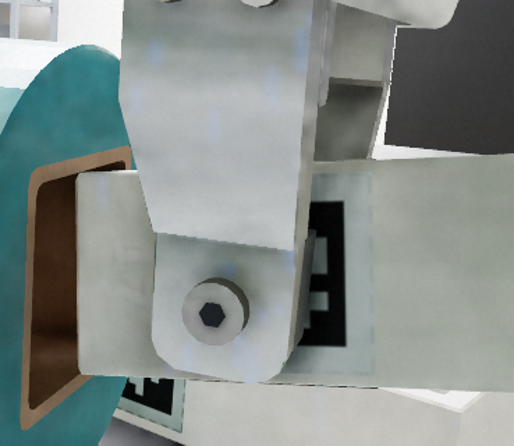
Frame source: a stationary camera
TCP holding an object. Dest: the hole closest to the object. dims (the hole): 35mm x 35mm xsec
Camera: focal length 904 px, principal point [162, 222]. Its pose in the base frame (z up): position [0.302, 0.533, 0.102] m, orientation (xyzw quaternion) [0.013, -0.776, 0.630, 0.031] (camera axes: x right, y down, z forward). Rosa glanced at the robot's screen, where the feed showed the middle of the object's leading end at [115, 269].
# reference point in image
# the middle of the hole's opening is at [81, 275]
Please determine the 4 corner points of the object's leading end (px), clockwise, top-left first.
[73, 172], [148, 182], [150, 350], [75, 375]
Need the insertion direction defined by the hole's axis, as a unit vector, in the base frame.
[0.94, -0.35, 0.00]
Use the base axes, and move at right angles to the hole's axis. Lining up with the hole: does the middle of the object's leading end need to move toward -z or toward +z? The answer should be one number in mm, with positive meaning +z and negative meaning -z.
-1
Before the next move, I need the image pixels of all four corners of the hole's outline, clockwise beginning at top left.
[36, 184], [126, 158], [115, 345], [27, 414]
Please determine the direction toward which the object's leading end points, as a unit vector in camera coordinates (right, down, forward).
[-0.93, 0.02, 0.35]
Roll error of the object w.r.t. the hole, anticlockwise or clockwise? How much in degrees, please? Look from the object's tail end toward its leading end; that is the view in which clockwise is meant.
clockwise, 10°
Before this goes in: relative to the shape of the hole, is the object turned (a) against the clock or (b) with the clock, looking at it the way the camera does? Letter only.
b
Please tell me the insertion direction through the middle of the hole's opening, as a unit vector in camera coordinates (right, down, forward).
[-0.94, -0.13, 0.31]
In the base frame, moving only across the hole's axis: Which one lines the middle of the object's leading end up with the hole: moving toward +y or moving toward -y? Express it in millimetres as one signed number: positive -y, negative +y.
-2
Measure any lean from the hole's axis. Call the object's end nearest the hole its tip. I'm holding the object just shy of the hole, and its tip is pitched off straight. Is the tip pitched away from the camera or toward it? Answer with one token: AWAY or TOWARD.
AWAY
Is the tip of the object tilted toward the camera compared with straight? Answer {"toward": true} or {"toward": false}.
{"toward": false}
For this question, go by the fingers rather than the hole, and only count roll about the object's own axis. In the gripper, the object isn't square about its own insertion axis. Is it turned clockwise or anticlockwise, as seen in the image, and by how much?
clockwise, 11°
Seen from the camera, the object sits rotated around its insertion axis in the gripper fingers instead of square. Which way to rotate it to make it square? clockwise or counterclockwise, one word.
counterclockwise
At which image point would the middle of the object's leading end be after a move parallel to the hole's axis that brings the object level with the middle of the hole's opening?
[86, 265]
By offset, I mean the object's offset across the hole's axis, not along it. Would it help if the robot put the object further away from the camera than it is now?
No
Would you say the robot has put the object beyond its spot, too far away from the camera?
Yes
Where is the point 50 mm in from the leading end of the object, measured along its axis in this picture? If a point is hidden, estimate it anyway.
[433, 269]
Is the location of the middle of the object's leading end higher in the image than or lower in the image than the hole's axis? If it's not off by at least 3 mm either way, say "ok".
ok
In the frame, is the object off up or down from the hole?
up
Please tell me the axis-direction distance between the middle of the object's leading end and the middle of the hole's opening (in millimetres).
5 mm
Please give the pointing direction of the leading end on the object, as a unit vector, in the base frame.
[0.92, -0.36, -0.15]
